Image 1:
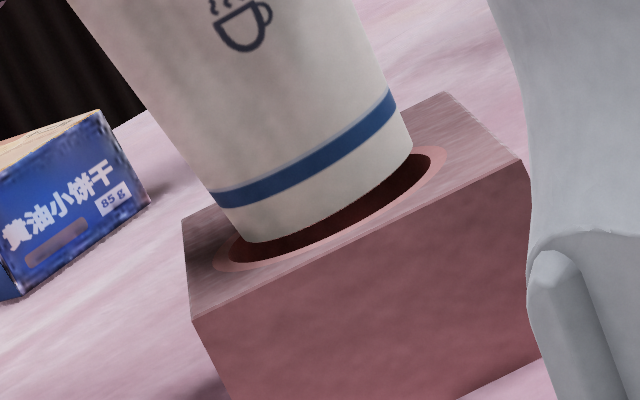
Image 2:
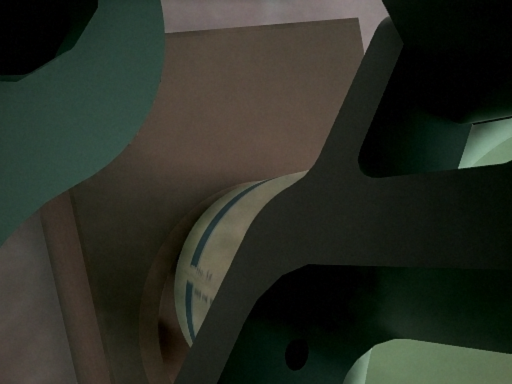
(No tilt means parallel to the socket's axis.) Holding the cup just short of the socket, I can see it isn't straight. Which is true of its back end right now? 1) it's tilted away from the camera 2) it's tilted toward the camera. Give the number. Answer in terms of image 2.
2

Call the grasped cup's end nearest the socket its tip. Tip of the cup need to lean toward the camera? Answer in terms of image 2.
Yes

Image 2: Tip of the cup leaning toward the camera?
No

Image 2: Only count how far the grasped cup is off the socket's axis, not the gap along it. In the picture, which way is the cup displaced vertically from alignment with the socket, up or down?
Up

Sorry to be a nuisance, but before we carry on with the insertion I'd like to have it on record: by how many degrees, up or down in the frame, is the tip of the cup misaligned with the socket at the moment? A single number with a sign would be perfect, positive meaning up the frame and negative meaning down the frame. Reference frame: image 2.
+3°

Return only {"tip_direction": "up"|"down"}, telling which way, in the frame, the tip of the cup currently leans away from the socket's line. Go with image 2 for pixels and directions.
{"tip_direction": "up"}

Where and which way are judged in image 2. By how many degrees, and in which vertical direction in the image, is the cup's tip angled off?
3° up

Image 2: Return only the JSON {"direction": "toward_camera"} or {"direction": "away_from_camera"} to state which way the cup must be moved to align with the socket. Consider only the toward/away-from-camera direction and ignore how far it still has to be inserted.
{"direction": "away_from_camera"}

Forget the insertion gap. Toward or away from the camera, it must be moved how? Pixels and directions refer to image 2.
Away from the camera

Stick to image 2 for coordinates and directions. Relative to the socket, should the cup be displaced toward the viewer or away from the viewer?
Away from the viewer
